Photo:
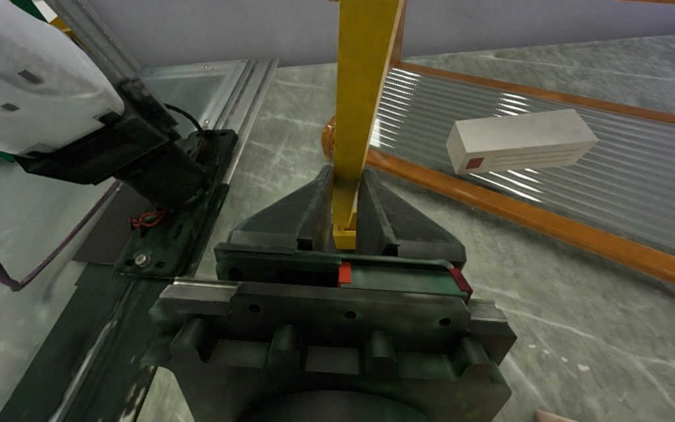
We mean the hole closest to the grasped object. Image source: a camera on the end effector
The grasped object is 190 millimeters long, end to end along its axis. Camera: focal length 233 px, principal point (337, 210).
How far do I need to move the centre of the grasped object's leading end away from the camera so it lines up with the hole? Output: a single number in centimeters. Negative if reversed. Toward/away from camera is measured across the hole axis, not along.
-0.13

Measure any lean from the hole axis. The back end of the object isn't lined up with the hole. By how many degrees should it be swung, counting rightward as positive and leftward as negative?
-8°

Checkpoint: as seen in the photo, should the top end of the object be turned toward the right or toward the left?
left

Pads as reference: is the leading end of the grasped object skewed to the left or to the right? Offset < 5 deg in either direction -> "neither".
neither

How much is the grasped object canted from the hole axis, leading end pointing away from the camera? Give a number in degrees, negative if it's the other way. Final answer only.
+8

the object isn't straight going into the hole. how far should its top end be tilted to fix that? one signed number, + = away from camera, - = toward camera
+8°

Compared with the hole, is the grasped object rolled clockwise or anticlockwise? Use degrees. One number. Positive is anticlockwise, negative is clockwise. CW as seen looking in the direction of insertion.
-15

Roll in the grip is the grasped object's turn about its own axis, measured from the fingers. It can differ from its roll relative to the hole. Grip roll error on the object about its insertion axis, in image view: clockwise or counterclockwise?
clockwise

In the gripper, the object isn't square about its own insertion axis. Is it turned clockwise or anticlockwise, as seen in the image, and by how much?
clockwise, 14°
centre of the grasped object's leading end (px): (342, 219)
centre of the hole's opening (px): (349, 221)
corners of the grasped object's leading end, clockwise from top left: (337, 210), (351, 215), (347, 229), (332, 224)
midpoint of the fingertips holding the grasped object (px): (344, 191)
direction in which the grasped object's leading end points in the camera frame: [-0.04, 0.41, 0.91]
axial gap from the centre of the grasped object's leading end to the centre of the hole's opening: 0.37 cm
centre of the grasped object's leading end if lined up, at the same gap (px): (348, 219)
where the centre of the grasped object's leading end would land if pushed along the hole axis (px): (342, 221)
